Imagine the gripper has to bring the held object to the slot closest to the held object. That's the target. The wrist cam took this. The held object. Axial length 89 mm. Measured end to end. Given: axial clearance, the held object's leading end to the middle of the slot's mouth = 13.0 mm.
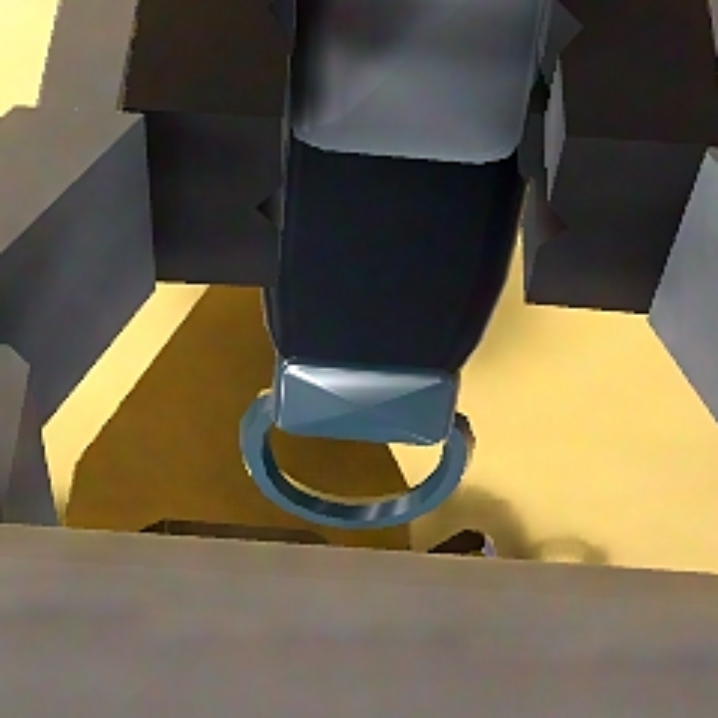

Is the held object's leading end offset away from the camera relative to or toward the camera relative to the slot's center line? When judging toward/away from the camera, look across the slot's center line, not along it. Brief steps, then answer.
Leading end at (345, 521), slot at (234, 559)
Gap along the axis ≈ 13.0 mm
Pushed straight in, it lands at (335, 593)
Its miss has a component of 24.8 px toward the camera
Scale that way ≈ 8.86 px/mm
Offset = 24.8 / 8.86 = 2.8 mm
Final answer: toward
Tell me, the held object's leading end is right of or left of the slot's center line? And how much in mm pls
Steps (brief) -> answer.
Leading end at (345, 521), slot at (234, 559)
Gap along the axis ≈ 13.0 mm
Pushed straight in, it lands at (335, 593)
Its miss has a component of 103.7 px right
Scale that way ≈ 9.94 px/mm
Offset = 103.7 / 9.94 = 10.4 mm
Final answer: right, 10.4 mm
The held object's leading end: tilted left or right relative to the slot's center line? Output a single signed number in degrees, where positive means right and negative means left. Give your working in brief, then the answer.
Leading end at (345, 521)
50 mm back along its center line: (399, 137)
If it were straight, that would be at (394, 142)
The difference has a component of 5.5 px right
At about 13.61 px/mm, that's 5.5 / 13.61 = 0.4 mm
Its back end leans asin(0.4 / 50) = 0° that way
Final answer: 0
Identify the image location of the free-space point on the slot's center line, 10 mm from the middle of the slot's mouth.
(237, 503)
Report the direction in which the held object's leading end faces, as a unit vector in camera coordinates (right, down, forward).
[-0.05, 0.74, 0.67]
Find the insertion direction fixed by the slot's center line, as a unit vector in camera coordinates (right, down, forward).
[-0.05, 0.73, 0.68]
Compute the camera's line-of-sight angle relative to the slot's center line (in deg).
31°
